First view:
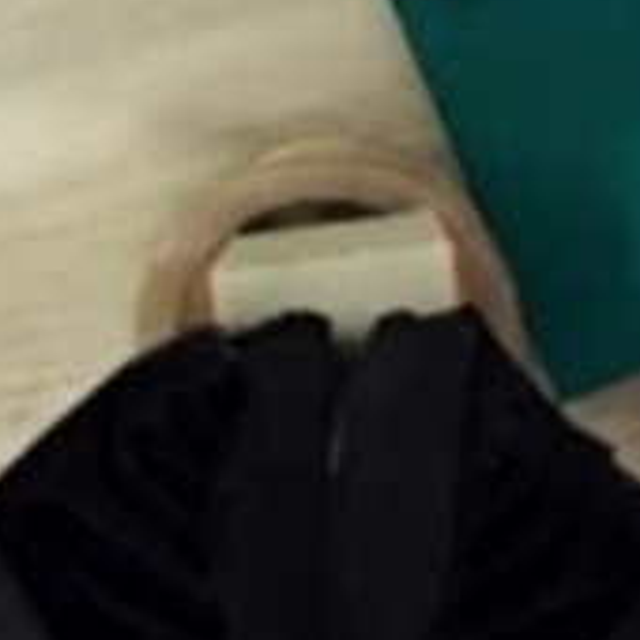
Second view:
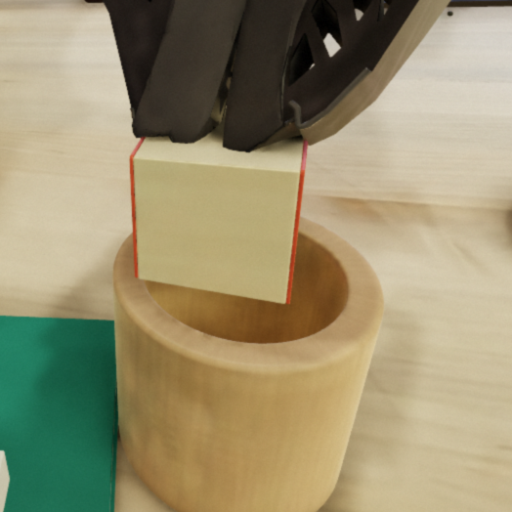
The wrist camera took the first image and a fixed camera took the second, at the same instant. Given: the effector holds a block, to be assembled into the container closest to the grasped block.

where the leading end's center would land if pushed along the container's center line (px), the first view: x=349, y=313
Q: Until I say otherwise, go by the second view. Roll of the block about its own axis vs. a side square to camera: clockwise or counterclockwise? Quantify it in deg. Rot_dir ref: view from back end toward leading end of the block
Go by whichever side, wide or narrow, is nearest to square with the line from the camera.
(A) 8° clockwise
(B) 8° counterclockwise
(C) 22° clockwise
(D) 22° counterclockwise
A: A
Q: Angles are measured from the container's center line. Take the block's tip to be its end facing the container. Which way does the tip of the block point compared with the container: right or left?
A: Right
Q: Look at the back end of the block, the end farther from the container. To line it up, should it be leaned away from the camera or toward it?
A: Toward it
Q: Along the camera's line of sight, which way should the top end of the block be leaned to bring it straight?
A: Toward the camera
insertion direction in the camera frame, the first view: [0.09, 0.03, 1.00]
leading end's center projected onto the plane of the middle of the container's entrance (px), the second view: x=217, y=279
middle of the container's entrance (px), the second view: x=240, y=269
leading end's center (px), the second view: x=219, y=250
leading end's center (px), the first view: x=347, y=324
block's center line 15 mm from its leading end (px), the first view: x=346, y=349
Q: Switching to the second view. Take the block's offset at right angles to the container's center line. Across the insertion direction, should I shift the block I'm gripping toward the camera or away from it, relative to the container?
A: I should shift it away from the camera.
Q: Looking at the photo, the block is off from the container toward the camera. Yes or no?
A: Yes
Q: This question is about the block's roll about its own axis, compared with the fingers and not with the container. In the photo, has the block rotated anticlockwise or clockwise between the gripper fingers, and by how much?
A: It has rotated 10° anticlockwise between the fingers.
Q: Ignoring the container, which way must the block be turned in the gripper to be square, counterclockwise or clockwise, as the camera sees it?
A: It must be turned clockwise in the gripper.
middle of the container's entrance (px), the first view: x=325, y=349
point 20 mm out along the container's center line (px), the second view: x=247, y=196
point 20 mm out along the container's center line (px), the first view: x=316, y=381
